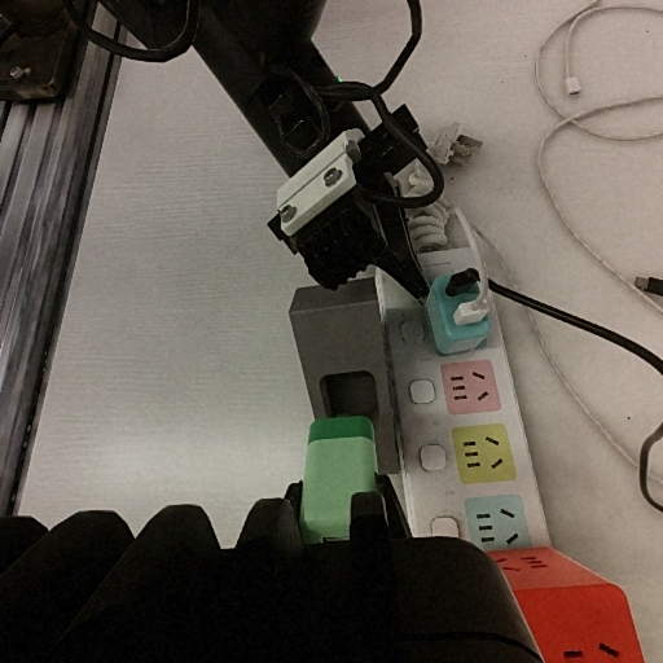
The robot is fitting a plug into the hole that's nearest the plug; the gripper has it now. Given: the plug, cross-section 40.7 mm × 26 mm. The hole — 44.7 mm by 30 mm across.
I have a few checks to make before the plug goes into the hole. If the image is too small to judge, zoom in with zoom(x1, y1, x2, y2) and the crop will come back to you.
zoom(200, 270, 490, 560)
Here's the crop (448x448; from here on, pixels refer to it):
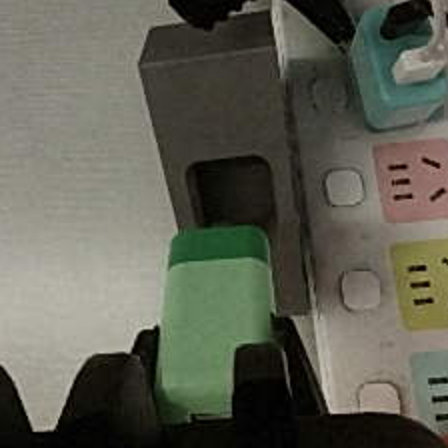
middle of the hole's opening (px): (234, 209)
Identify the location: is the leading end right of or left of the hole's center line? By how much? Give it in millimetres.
left, 3 mm
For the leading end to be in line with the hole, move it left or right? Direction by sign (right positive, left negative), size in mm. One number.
3
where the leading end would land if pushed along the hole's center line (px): (224, 181)
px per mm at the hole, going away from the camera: 2.2
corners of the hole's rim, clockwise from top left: (181, 163), (268, 153), (282, 252), (203, 260)
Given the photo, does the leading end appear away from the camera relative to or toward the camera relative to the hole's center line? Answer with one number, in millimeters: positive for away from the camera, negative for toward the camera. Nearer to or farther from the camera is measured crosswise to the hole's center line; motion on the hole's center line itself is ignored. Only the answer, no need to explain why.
-13
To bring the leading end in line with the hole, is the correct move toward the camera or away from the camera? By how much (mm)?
away, 13 mm
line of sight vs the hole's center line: 39.3°
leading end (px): (224, 239)
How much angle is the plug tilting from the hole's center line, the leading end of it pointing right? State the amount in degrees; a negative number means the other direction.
-0.8
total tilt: 0.9°
